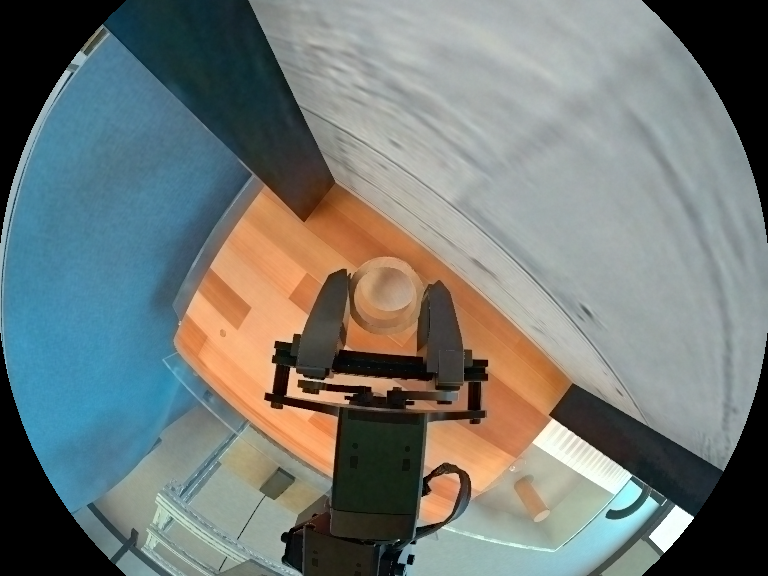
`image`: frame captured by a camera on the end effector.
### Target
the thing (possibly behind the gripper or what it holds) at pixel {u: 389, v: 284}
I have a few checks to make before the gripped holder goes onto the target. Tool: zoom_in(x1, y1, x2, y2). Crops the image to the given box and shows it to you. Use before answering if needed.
zoom_in(330, 220, 440, 330)
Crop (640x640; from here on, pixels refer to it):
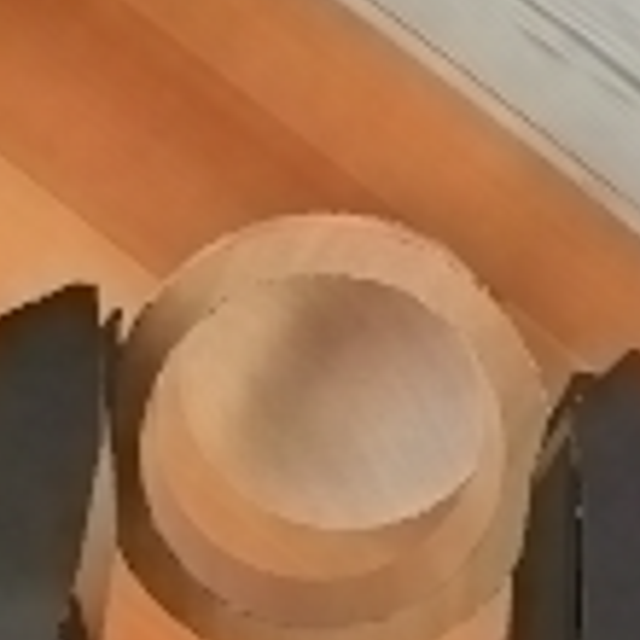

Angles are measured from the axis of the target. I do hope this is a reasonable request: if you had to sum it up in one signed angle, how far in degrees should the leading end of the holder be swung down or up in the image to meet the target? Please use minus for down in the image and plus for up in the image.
-8°

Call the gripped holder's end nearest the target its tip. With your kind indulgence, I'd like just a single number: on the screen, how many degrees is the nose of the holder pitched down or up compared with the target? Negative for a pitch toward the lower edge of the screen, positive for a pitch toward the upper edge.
+8°

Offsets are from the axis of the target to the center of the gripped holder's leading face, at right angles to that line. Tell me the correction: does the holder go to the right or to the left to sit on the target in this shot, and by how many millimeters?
To the right, 3.4 millimeters

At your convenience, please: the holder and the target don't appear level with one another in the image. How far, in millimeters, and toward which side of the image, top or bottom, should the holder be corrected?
Toward the top, 3.9 mm

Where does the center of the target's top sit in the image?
(345, 373)

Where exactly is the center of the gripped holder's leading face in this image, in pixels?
(319, 422)

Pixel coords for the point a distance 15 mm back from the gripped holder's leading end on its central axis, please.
(323, 454)

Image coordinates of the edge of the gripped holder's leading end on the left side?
(111, 422)

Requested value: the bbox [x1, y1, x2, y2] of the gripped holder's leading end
[111, 213, 525, 620]

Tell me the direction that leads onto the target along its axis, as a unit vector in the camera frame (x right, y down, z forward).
[-0.01, -0.04, 1.00]

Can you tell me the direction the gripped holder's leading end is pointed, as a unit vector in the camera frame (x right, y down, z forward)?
[-0.02, -0.18, 0.98]

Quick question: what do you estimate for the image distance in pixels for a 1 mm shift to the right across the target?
8.6

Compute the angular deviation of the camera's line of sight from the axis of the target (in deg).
2°

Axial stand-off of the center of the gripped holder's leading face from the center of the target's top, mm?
Unclear when looking along the axis: roughly 21 to 40 mm. A look from the side would help.

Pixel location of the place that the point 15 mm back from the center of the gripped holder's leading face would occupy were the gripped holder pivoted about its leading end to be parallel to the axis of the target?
(321, 432)

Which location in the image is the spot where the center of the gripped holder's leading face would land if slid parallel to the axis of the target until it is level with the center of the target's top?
(316, 407)

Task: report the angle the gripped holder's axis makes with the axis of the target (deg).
8°
